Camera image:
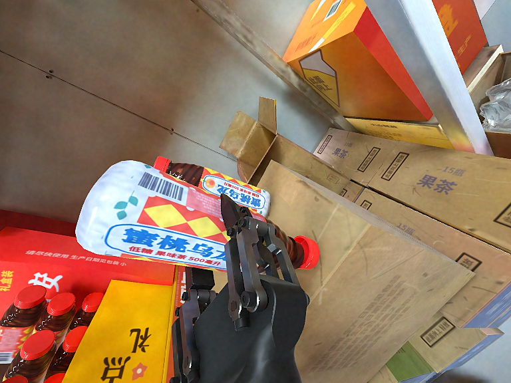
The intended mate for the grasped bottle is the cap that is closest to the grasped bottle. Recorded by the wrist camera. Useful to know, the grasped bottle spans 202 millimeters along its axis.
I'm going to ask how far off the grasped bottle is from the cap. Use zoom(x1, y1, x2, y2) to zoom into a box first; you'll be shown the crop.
zoom(150, 170, 320, 340)
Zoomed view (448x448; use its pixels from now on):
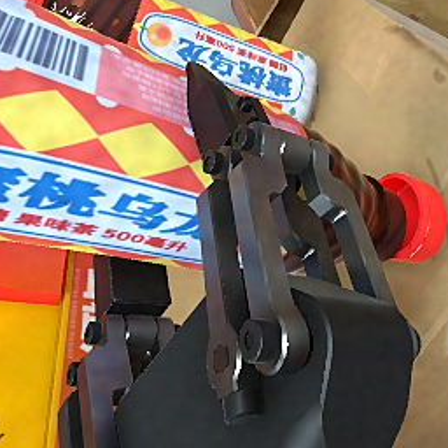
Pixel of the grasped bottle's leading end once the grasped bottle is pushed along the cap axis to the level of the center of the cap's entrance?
(386,226)
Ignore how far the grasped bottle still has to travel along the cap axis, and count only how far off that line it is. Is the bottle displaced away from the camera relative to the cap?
Yes
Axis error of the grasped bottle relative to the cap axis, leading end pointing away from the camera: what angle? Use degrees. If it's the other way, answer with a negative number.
3
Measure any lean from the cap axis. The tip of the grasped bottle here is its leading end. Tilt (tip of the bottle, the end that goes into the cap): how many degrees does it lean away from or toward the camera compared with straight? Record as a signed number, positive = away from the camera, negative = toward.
3°
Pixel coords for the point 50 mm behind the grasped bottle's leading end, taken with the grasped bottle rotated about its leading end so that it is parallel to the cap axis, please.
(292,203)
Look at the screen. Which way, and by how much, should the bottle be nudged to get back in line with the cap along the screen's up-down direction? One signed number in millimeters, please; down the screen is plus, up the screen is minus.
-6 mm
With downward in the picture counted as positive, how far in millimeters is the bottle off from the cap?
+6 mm
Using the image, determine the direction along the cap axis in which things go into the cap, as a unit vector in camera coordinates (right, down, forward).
[0.83, 0.34, 0.45]
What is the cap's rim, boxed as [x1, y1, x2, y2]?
[366, 177, 419, 252]
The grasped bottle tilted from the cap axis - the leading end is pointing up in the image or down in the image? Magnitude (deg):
Down, 2°
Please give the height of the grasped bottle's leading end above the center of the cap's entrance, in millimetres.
5 mm
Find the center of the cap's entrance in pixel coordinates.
(391,214)
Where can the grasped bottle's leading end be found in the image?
(378,224)
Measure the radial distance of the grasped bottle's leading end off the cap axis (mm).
6 mm
